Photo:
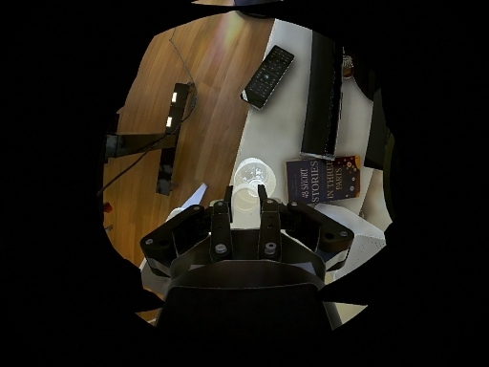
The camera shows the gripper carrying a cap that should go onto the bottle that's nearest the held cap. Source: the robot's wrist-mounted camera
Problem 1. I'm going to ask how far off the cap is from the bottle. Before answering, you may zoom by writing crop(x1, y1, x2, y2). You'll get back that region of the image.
crop(200, 140, 300, 240)
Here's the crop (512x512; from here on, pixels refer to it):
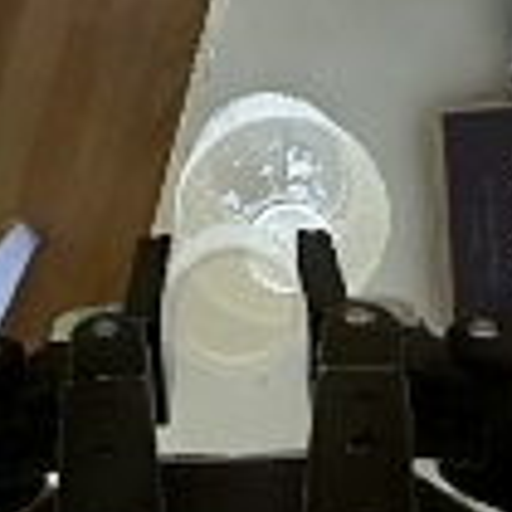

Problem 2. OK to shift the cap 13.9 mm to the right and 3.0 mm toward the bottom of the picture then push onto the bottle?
Not yet. Swing the cap's rear end 4° toward the top of the picture, pivoting on its leading end. Then make that move, and push it straight on.

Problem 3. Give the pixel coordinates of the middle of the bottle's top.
[291, 251]

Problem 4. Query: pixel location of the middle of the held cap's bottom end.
[235, 291]

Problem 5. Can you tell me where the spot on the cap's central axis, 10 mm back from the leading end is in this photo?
[235, 308]

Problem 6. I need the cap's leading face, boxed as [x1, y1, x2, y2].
[164, 222, 305, 356]

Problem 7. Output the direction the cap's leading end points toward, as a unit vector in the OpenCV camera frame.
[0.00, -0.26, 0.97]

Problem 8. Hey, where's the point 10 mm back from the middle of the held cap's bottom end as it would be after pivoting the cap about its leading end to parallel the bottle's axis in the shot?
[235, 304]

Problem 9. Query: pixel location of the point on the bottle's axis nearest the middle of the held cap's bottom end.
[305, 305]

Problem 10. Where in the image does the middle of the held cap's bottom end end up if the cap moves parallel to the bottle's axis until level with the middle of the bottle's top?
[235, 239]
